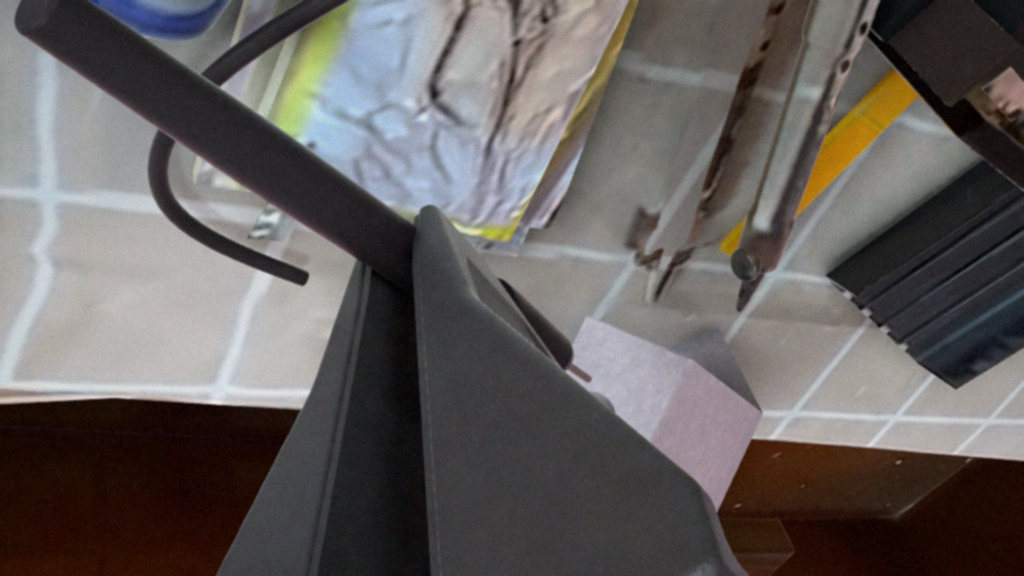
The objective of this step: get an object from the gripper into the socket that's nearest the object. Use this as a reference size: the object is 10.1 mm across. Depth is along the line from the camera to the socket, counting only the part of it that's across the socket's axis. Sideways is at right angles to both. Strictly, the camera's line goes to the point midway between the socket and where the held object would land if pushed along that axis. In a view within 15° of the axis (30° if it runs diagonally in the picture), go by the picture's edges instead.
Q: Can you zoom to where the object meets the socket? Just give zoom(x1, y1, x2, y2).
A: zoom(520, 260, 750, 490)
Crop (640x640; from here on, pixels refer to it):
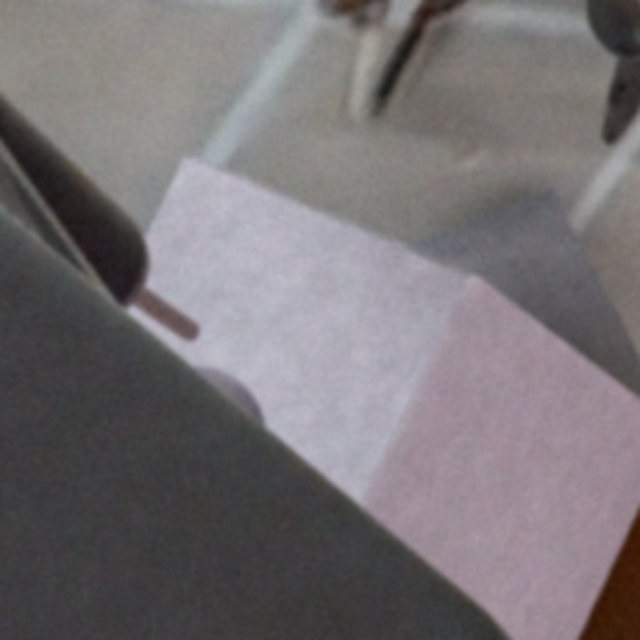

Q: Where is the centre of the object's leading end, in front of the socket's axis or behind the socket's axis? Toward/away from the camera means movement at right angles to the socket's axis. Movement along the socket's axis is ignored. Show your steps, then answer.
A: Leading end at x=200, y=337, socket at x=191, y=446
Gap along the axis ≈ 17.9 mm
Pushed straight in, it lands at x=308, y=399
Its miss has a component of 82.4 px toward the viewer
Scale that way ≈ 13.21 px/mm
Offset = 82.4 / 13.21 = 6.2 mm
Final answer: in front

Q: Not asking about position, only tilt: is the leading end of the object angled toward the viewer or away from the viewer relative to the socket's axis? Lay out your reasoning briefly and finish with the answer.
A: If it were straight, the object would be seen about 28° from end-on
It's seen about 32° from end-on
Its tail end leans 32 - 28 = 4° away from the viewer, so its leading end points toward the viewer
Final answer: toward

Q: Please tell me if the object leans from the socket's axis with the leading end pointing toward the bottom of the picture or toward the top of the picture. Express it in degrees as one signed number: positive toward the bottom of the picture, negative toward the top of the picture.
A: +3
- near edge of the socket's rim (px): x=257, y=481
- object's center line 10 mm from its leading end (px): x=127, y=288
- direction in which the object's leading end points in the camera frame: [0.50, 0.37, 0.78]
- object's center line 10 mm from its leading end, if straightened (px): x=131, y=298
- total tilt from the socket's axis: 4°
